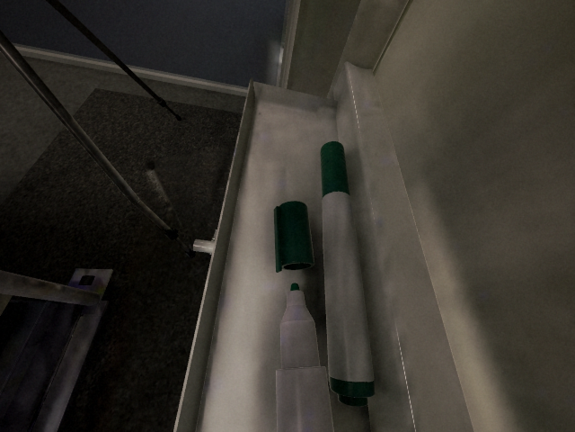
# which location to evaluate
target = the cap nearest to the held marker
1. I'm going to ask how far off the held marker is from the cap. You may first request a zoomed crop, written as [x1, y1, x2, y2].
[210, 230, 360, 380]
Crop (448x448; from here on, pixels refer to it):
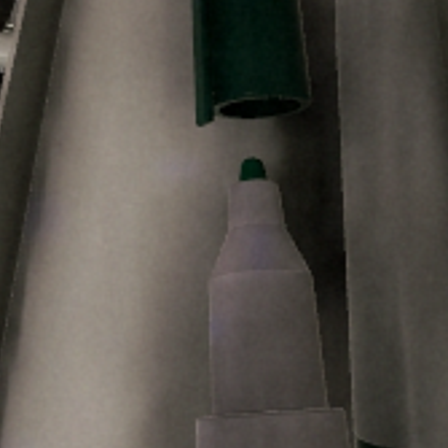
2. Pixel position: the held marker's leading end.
[251, 158]
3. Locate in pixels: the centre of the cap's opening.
[260, 108]
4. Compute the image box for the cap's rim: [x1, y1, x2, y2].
[219, 98, 301, 117]
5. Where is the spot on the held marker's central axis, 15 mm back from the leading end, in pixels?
[259, 271]
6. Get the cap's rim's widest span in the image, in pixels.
83
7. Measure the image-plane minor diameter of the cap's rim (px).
19
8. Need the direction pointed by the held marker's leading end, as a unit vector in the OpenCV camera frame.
[-0.05, -0.79, 0.61]
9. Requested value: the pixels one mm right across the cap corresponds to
6.0
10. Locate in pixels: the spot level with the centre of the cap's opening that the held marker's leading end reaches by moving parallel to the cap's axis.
[247, 96]
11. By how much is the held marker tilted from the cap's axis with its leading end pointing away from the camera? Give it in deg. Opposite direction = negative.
11
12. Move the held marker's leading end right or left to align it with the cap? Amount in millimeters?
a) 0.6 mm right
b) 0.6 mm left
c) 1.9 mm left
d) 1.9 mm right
d
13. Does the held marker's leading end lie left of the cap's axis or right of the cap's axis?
left
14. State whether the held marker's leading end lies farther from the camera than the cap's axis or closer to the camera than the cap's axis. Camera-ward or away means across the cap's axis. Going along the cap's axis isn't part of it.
closer
